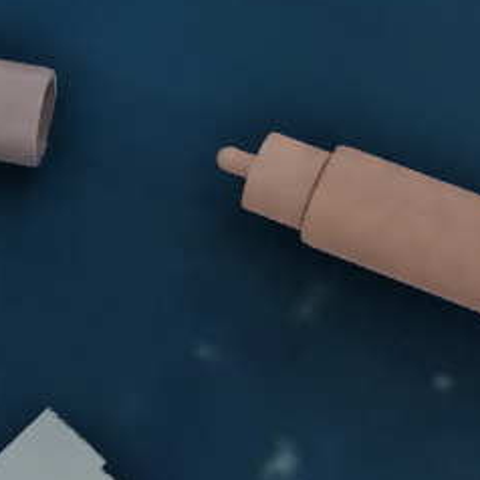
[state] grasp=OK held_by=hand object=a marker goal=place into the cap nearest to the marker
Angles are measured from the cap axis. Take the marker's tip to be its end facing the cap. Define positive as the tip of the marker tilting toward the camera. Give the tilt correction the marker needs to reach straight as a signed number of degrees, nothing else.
11
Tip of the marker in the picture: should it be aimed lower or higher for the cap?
lower
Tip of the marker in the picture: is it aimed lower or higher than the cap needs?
higher
